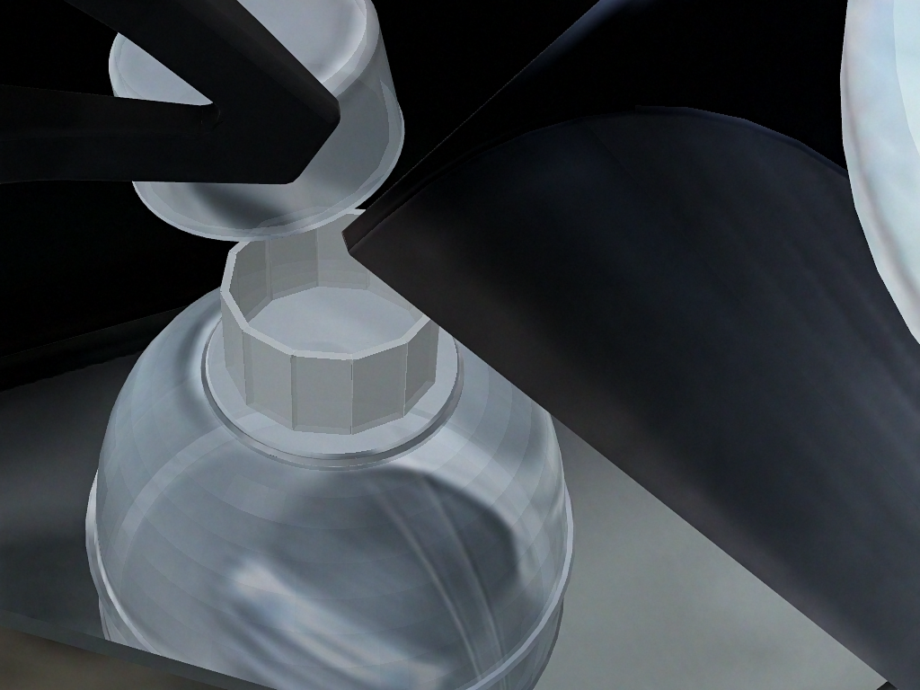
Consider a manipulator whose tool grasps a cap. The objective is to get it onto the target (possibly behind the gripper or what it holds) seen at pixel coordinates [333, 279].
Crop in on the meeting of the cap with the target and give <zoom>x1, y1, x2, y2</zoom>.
<zoom>10, 0, 550, 540</zoom>
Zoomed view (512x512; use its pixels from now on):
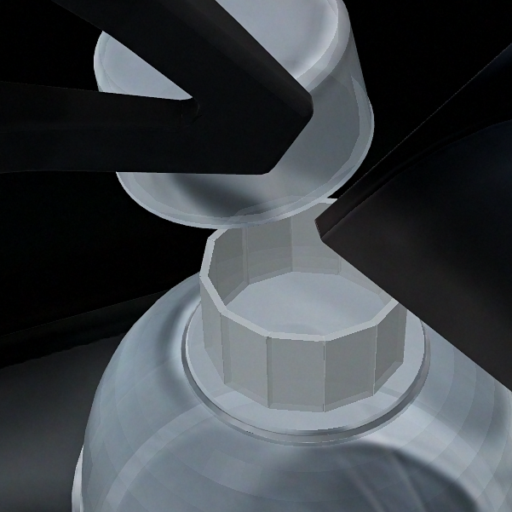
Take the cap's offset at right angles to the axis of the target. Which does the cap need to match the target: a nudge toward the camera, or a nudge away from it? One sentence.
It needs a nudge toward the camera.
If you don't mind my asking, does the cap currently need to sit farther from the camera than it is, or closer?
closer
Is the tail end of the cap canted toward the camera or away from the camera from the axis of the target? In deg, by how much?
Toward, 3 deg
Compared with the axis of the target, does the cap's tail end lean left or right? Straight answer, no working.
Left
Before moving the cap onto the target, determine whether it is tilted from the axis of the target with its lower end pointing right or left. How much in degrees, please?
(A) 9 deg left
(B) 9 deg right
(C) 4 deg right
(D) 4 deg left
B
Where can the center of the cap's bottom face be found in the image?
(244, 133)
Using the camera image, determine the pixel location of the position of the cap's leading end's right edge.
(376, 117)
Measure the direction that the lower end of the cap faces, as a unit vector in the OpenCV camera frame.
[0.09, 0.65, 0.76]
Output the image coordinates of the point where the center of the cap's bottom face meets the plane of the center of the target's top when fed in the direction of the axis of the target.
(248, 241)
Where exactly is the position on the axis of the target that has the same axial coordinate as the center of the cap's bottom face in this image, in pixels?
(307, 157)
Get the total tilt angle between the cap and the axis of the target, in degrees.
9 deg
